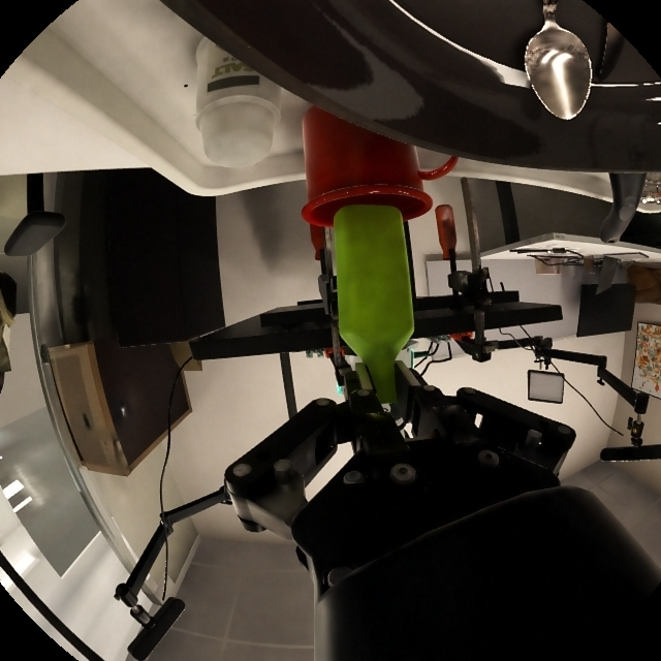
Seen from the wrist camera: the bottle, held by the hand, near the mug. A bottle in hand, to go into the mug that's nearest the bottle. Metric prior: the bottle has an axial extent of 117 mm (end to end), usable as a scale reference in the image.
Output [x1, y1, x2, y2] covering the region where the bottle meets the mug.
[150, 140, 550, 540]
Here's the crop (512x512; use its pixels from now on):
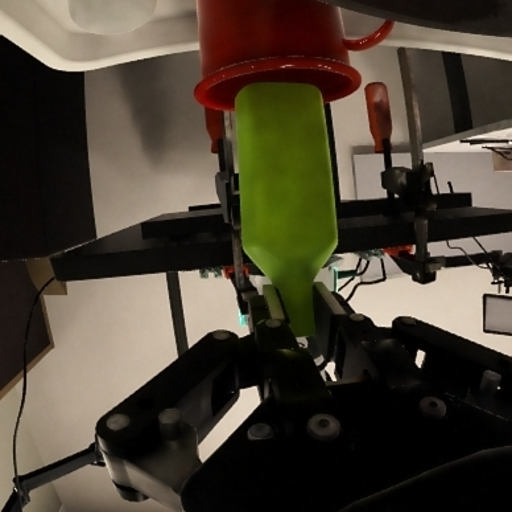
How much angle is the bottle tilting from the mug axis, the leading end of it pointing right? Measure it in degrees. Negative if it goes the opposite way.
1
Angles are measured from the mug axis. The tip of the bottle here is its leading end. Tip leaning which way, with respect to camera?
Away from the camera.
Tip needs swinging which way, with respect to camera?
Toward the camera.
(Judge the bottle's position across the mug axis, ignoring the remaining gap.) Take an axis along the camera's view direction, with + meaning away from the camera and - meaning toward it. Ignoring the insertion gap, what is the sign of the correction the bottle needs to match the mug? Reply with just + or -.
+
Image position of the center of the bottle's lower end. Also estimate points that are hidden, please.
(278, 97)
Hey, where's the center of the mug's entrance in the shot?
(278, 93)
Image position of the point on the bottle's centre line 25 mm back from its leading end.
(282, 141)
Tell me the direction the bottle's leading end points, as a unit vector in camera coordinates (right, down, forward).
[-0.04, -0.99, 0.14]
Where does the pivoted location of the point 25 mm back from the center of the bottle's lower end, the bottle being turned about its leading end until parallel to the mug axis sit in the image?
(283, 144)
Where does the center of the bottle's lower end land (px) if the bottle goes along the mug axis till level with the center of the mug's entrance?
(277, 87)
